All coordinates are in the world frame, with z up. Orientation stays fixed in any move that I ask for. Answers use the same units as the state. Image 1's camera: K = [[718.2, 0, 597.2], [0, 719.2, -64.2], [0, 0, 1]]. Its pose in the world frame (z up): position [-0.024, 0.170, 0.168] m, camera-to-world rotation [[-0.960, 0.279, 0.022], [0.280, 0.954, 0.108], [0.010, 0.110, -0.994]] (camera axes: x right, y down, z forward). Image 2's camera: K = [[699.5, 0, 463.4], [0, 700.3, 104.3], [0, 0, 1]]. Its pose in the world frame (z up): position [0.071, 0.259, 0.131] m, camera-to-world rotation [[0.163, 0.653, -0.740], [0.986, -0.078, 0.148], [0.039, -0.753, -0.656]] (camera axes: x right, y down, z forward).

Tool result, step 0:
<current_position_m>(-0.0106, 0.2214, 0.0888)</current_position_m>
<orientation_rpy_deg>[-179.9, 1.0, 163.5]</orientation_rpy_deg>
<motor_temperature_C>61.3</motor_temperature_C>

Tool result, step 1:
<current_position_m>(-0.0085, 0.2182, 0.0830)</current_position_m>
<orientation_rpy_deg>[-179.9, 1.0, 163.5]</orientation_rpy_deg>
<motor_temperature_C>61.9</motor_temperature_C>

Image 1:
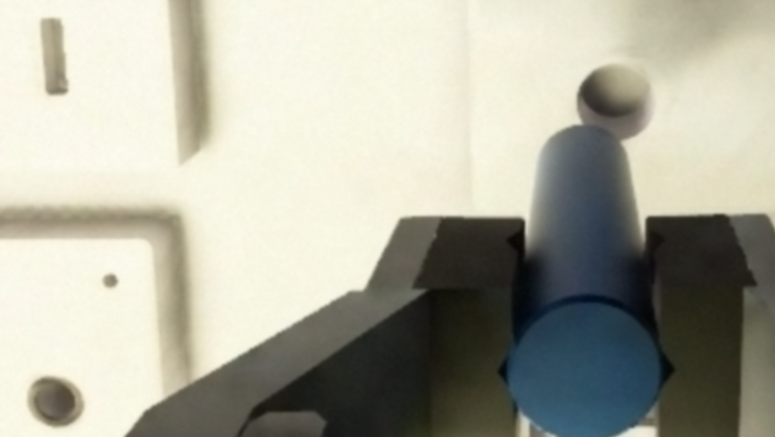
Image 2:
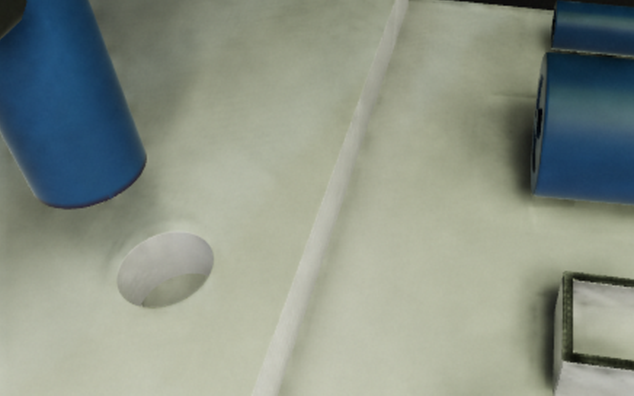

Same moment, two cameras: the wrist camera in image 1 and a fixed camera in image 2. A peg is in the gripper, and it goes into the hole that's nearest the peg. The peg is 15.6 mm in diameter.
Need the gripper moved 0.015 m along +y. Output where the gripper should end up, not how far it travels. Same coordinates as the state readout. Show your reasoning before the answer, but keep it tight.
Now at (-0.0085, 0.2182, 0.0830)
Move by (0.0000, 0.0150, 0.0000)
x: -0.0085 + 0.0000 = -0.0085
y: 0.2182 + 0.0150 = 0.2332
z: 0.0830 + 0.0000 = 0.0830
Final answer: (-0.0085, 0.2332, 0.0830)
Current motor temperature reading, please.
61.9 C
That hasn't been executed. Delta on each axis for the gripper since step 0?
(0.0021, -0.0032, -0.0058)
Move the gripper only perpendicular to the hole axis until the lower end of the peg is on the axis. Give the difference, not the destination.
(-0.0065, 0.0020, 0.0000)
